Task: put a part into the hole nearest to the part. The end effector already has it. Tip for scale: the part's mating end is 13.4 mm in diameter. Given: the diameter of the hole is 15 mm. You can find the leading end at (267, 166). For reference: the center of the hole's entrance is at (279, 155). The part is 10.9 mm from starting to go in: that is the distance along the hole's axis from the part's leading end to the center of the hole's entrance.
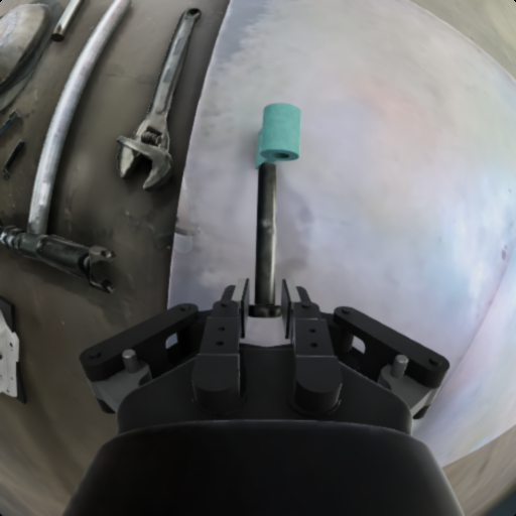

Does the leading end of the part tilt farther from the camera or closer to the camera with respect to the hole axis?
Farther

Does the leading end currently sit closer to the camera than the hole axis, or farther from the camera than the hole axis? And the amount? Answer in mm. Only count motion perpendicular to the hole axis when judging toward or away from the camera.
Hard to tell from this view: somewhere between 14.0 mm closer and 2.0 mm closer. I'd look again from closer, or from another side.

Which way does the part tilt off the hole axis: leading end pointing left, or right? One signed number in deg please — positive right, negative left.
-3

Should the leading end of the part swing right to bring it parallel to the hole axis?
Yes

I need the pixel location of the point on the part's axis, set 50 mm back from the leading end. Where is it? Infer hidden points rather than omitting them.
(266, 232)

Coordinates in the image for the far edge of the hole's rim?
(279, 158)

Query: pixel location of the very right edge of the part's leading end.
(276, 166)

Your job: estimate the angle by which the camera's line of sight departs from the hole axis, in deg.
73 deg

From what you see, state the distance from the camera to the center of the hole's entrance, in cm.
19.5 cm

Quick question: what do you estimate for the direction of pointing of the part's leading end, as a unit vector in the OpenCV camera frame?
[0.02, -0.99, 0.16]

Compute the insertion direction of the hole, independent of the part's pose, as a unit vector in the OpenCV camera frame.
[0.07, -0.99, -0.12]

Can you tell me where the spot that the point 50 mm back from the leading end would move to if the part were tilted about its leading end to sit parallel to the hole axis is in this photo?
(262, 234)

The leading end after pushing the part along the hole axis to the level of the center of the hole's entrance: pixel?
(268, 152)
